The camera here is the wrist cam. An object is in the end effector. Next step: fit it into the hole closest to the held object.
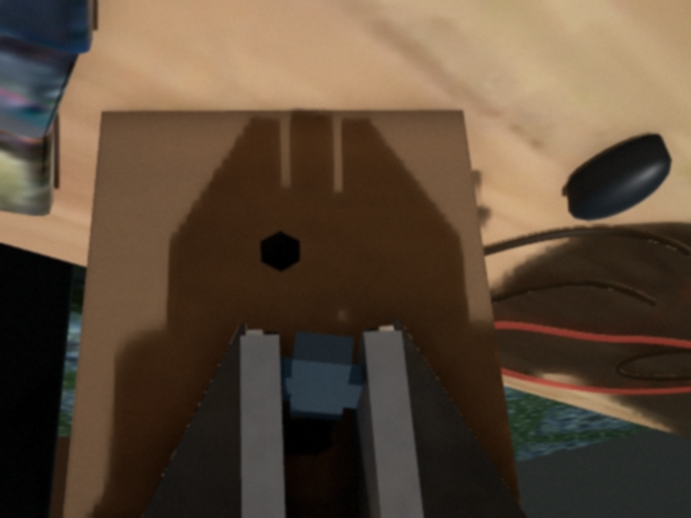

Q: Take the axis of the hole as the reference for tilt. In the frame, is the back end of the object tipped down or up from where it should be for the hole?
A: up
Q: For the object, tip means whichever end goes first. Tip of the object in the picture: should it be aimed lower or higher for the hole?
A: higher
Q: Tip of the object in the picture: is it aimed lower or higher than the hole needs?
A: lower
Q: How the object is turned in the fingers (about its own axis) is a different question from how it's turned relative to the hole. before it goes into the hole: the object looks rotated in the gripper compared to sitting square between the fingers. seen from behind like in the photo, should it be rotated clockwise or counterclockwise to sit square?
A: counterclockwise
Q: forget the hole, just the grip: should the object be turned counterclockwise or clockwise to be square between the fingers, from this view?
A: counterclockwise
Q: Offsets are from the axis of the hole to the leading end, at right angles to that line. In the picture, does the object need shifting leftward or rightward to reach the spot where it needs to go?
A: It needs shifting leftward.
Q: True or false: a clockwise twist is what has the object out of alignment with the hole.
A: True
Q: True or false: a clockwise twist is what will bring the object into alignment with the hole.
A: False
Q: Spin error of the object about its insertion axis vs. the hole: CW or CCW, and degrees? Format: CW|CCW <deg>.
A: CW 8
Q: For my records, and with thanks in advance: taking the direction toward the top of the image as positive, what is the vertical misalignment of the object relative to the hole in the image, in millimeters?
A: +2.6 mm
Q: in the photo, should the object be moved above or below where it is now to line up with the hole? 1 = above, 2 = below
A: 2
